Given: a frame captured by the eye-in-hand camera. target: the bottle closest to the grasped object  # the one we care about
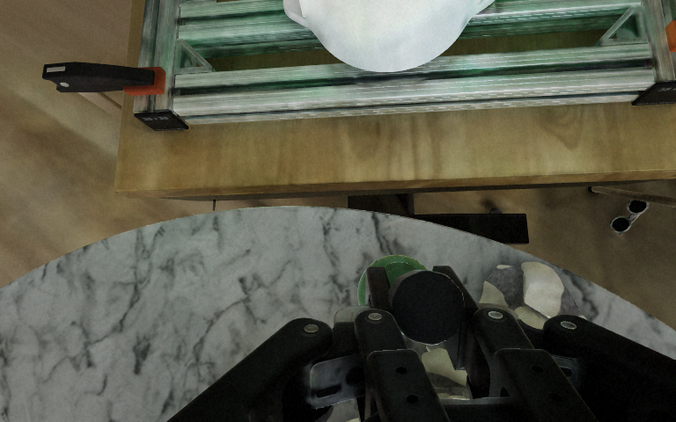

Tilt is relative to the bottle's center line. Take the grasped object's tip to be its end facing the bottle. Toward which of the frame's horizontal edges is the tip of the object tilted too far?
Toward the top edge
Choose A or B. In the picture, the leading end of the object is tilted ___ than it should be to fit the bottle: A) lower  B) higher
B
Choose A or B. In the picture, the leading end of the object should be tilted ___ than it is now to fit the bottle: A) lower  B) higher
A
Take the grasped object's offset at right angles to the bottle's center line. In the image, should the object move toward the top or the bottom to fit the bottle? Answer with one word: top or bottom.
top
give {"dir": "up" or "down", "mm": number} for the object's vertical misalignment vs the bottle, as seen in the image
{"dir": "down", "mm": 3.9}
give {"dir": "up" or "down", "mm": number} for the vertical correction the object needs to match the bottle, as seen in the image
{"dir": "up", "mm": 3.9}
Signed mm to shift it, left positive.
5.6 mm
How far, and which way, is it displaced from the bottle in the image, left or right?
5.6 mm right
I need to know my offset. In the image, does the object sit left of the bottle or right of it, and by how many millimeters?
Right of it, 5.6 mm
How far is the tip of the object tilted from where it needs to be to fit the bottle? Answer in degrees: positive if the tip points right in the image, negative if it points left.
-7°
